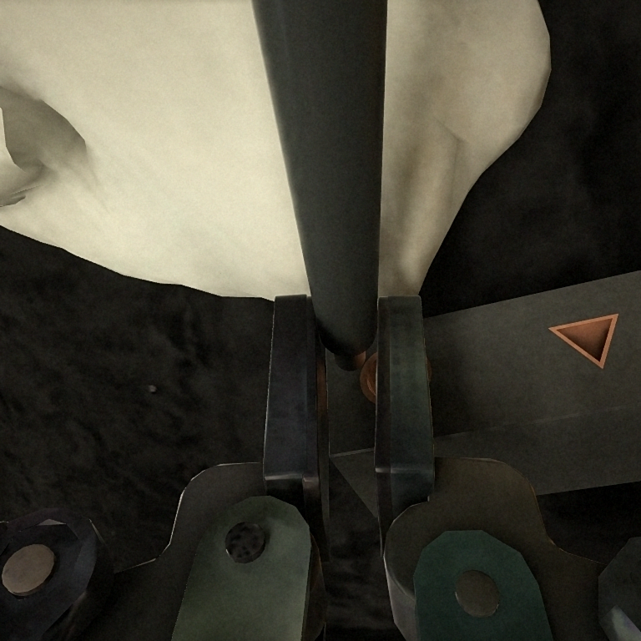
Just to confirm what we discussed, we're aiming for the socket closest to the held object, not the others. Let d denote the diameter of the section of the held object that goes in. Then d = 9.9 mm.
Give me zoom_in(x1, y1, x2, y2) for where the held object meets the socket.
zoom_in(200, 160, 480, 440)
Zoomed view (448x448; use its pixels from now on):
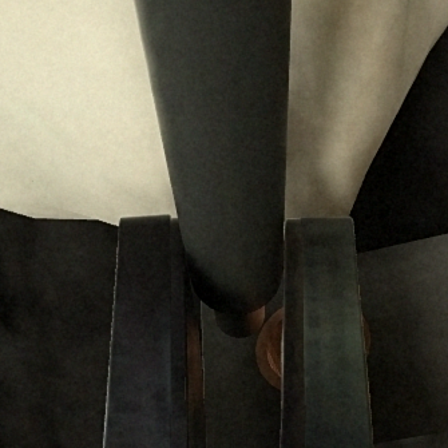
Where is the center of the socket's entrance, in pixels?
(311, 344)
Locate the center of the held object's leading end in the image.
(239, 314)
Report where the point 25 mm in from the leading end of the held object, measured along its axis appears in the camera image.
(231, 220)
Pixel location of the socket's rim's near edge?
(330, 380)
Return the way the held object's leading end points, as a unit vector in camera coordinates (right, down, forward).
[0.08, 0.42, 0.90]
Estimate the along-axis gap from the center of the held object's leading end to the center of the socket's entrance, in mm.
4.0
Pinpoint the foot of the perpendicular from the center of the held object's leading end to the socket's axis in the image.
(304, 326)
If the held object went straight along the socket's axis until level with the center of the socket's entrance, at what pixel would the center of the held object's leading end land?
(248, 332)
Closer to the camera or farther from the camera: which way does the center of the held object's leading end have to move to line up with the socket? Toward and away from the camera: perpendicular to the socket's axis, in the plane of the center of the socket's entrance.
closer
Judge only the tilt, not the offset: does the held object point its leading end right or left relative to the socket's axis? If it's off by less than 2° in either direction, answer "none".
left
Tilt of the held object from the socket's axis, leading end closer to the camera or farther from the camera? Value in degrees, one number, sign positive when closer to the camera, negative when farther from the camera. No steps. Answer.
-18
